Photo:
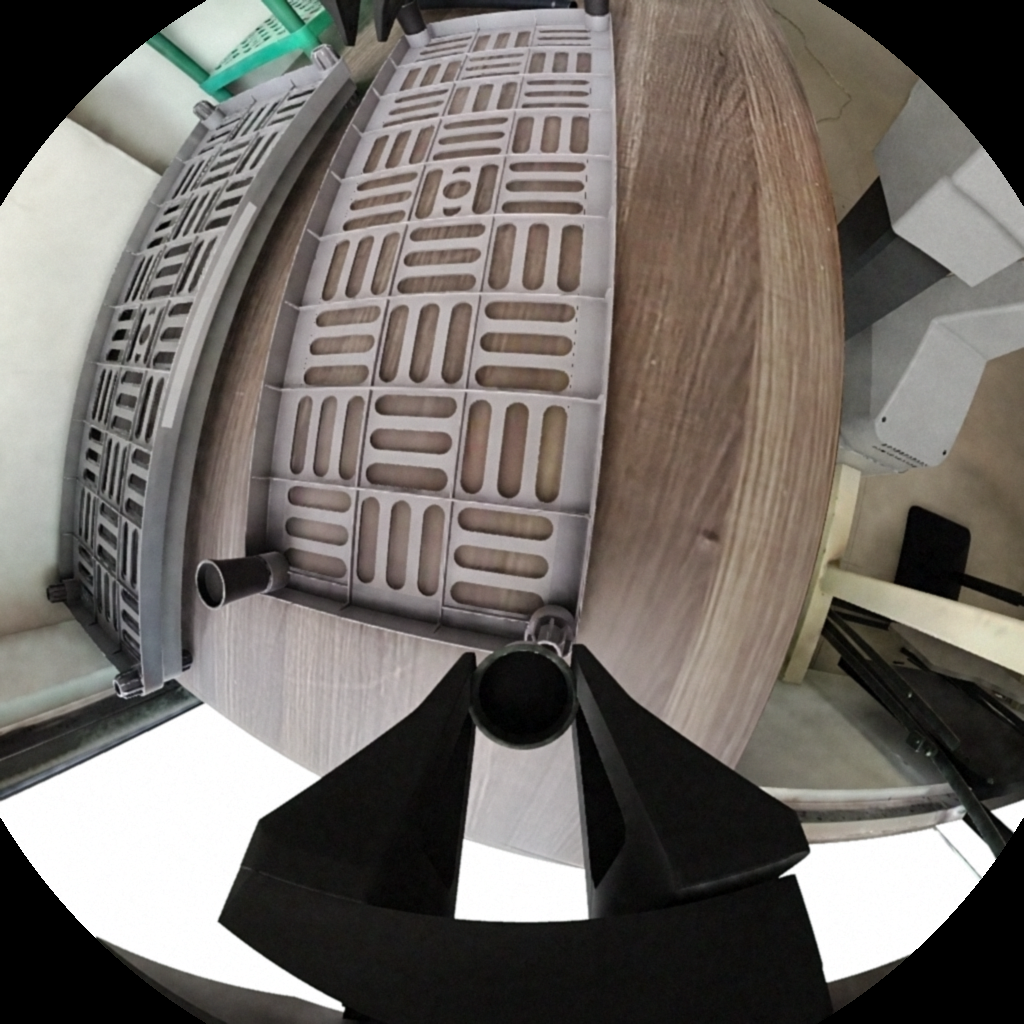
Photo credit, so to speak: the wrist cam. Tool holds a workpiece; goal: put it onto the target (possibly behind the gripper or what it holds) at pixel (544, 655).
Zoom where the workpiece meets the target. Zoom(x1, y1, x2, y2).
zoom(420, 530, 680, 790)
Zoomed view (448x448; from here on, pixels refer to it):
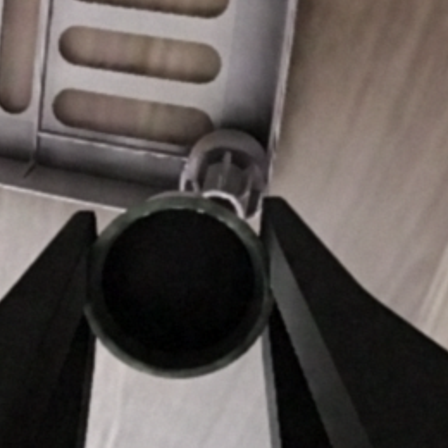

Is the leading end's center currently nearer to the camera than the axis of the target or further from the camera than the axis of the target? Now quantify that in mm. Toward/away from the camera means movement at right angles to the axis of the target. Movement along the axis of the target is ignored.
Nearer, 5.8 mm

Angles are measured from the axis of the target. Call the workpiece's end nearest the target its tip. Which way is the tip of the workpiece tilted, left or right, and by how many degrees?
Left, 4 degrees

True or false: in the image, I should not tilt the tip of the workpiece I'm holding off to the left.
True

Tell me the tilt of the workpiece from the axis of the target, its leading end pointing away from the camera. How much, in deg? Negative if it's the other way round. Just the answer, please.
16

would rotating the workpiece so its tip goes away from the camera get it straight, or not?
no
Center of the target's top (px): [215, 216]
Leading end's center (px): [178, 245]
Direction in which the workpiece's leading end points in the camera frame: [0.03, 0.22, 0.97]
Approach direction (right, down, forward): [0.17, -0.03, 0.99]
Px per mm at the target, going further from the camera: 3.7
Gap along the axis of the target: 34.5 mm
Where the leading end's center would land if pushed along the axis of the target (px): [199, 189]
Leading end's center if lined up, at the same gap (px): [198, 278]
